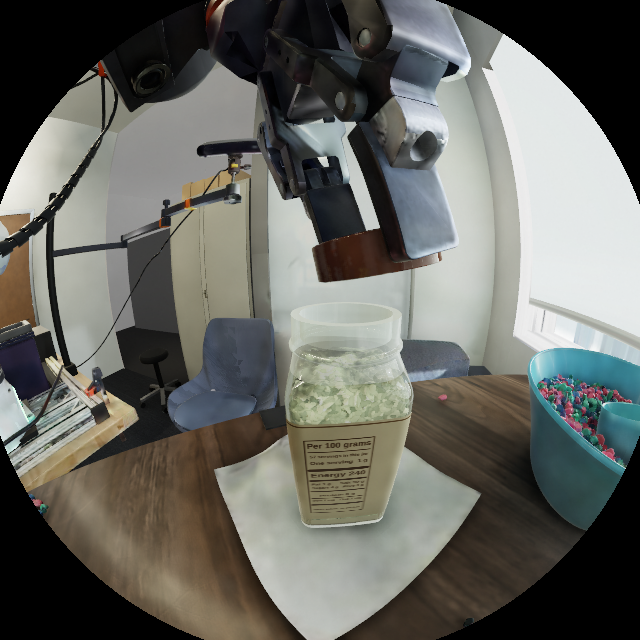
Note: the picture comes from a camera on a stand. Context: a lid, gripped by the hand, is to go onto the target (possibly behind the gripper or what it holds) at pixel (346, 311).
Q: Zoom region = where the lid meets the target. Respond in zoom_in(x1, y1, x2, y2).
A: zoom_in(240, 120, 560, 440)
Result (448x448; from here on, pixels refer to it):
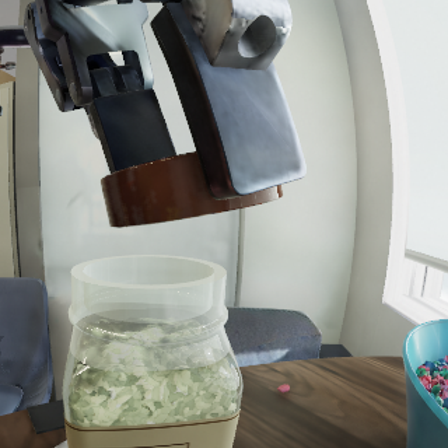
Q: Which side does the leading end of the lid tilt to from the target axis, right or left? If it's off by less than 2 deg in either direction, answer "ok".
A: Right
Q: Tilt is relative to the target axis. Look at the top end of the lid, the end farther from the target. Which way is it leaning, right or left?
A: Left
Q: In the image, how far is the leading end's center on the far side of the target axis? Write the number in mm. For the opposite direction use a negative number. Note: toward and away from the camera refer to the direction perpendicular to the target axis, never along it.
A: +7
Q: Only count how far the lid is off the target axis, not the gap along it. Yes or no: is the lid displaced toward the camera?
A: No
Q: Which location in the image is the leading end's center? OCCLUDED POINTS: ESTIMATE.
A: (196, 208)
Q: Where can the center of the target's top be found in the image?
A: (148, 268)
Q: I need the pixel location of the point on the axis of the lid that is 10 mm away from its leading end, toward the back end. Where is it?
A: (188, 170)
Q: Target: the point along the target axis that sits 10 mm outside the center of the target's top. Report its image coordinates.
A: (148, 226)
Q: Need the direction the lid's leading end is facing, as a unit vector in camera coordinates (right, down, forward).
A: [0.22, 0.95, 0.24]
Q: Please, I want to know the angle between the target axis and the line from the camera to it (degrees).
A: 78 deg
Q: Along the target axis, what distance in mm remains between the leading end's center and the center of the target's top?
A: 14 mm
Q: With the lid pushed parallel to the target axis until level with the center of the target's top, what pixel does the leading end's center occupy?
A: (195, 263)
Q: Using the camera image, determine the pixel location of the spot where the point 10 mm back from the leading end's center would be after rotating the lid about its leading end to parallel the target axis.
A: (196, 169)
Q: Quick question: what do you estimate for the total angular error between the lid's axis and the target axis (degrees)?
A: 12 deg
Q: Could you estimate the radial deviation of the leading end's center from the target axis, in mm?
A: 13 mm
